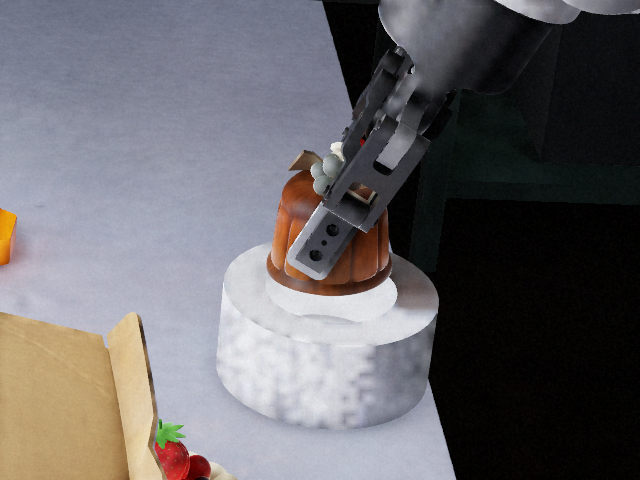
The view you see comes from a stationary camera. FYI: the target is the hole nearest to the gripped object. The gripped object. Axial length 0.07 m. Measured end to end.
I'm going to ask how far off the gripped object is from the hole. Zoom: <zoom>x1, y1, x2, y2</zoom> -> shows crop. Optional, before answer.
<zoom>130, 50, 440, 360</zoom>
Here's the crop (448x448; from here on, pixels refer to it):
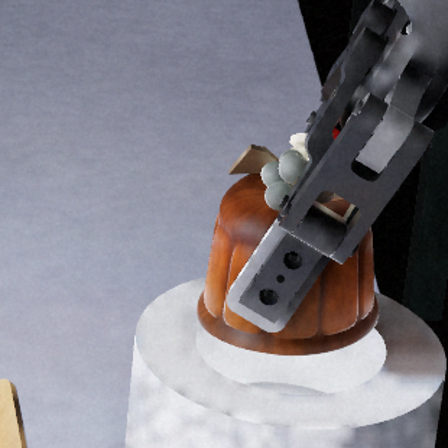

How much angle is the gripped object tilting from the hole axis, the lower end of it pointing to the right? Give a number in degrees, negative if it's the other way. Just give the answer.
3.7

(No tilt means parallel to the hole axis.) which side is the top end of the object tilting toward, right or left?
left

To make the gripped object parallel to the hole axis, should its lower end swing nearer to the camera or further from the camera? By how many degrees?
Further, 1.3°

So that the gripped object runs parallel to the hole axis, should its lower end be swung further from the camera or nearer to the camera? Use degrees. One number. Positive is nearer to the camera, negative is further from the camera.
-1.3

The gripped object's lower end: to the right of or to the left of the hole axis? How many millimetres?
Left, 2 mm

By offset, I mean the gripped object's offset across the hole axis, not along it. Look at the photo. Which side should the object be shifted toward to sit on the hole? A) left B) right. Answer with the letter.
B

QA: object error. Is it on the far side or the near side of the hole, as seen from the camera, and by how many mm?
Far side, 15 mm

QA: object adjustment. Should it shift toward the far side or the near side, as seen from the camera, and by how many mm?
Near side, 15 mm

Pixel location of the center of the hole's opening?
(291, 345)

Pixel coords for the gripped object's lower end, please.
(287, 315)

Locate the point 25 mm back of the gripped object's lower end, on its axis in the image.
(290, 251)

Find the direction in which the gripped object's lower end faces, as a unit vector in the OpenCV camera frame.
[-0.04, 0.89, 0.46]

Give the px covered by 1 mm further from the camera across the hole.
1.5

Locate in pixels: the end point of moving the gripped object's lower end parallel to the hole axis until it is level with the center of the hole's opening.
(286, 322)

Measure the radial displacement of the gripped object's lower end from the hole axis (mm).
15 mm
